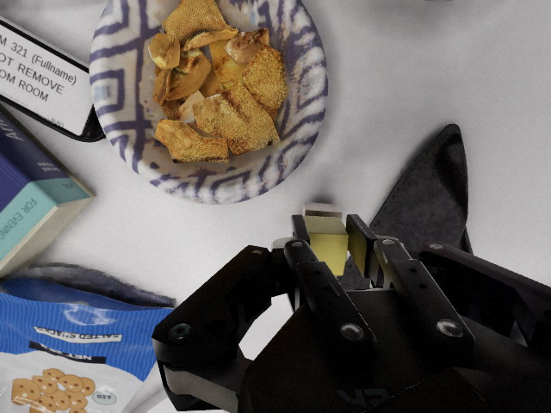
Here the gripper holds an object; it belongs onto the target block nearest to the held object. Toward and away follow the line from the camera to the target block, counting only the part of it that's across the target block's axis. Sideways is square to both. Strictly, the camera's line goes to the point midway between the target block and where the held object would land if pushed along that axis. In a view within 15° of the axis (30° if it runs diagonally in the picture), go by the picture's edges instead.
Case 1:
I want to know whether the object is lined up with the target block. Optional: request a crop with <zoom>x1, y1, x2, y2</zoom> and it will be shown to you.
<zoom>260, 190, 360, 290</zoom>
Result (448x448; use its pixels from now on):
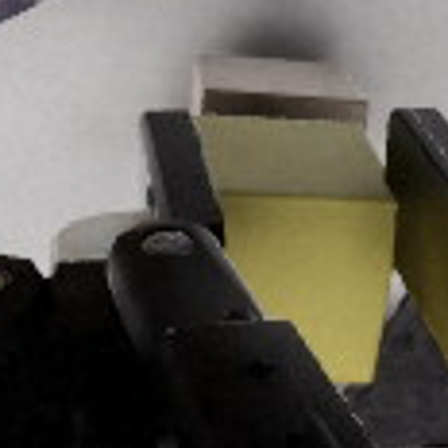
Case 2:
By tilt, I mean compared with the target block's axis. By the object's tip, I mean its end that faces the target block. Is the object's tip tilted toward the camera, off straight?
Yes.
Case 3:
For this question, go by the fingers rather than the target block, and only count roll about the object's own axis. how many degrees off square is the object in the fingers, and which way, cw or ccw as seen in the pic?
6° cw
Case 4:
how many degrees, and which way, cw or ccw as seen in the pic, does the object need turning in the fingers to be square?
6° ccw
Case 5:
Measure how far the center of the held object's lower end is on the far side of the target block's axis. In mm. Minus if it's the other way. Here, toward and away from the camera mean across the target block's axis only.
3.0
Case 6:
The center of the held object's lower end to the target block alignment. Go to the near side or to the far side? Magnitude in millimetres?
3.0 mm to the near side
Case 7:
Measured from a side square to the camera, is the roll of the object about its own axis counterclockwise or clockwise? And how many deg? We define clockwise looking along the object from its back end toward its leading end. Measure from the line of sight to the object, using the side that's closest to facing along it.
26° clockwise
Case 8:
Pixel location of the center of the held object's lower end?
(255, 201)
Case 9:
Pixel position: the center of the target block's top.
(279, 159)
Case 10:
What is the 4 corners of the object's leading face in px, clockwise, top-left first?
(171, 111), (361, 121), (335, 286), (154, 278)
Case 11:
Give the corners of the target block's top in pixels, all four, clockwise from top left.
(202, 87), (371, 100), (354, 230), (189, 217)
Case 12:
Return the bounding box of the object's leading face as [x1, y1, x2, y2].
[154, 111, 361, 286]
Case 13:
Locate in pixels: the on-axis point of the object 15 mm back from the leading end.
(273, 245)
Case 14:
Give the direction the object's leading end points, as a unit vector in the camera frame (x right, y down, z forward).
[-0.03, -0.34, 0.94]
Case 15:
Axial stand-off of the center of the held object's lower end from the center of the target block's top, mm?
5.4 mm
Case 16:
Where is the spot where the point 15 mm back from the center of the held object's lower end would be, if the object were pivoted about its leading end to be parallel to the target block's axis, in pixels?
(268, 233)
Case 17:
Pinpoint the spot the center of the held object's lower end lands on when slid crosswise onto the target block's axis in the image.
(284, 169)
